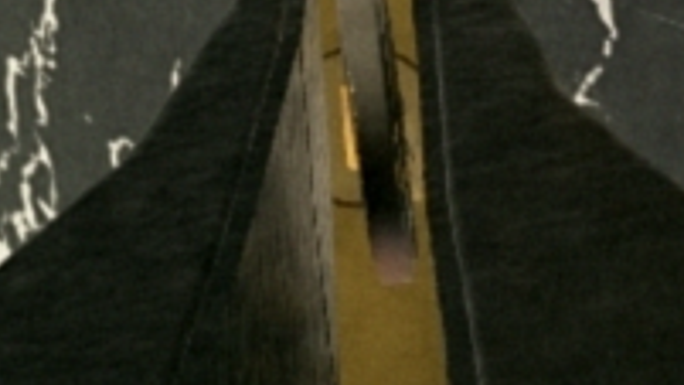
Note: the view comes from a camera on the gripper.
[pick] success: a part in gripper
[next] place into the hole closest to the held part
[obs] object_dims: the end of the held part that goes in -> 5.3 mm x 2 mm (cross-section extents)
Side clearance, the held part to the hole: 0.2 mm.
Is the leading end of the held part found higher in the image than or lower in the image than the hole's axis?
lower
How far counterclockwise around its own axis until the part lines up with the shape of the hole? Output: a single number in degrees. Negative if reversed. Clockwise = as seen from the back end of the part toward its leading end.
-2
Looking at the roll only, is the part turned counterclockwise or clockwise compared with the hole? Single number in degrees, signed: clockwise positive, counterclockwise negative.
-2
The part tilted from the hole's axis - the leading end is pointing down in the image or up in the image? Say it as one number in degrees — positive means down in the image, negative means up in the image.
-6
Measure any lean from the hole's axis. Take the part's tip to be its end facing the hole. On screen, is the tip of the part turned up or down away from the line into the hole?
up
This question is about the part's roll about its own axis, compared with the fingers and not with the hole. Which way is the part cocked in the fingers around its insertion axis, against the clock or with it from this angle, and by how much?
Against the clock, 5°
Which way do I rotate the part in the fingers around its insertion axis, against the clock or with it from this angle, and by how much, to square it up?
With the clock, 5°
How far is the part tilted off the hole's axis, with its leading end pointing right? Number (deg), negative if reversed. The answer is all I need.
-1
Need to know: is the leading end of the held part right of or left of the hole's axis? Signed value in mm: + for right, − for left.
4.1
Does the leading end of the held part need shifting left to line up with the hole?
yes
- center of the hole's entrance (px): x=360, y=125
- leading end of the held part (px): x=407, y=174
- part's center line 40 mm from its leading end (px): x=368, y=89
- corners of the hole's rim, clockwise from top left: x=339, y=85, x=372, y=80, x=382, y=166, x=348, y=170
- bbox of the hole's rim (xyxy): [339, 80, 382, 170]
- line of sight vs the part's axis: 7°
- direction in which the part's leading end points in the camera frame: [0.01, 0.20, 0.98]
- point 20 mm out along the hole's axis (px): x=335, y=54
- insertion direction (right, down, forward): [0.02, 0.30, 0.95]
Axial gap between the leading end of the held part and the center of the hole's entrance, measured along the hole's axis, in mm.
Can't tell exactly from nearly end-on: about 0 to 14 mm. A side view would settle it.
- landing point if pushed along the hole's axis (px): x=416, y=206
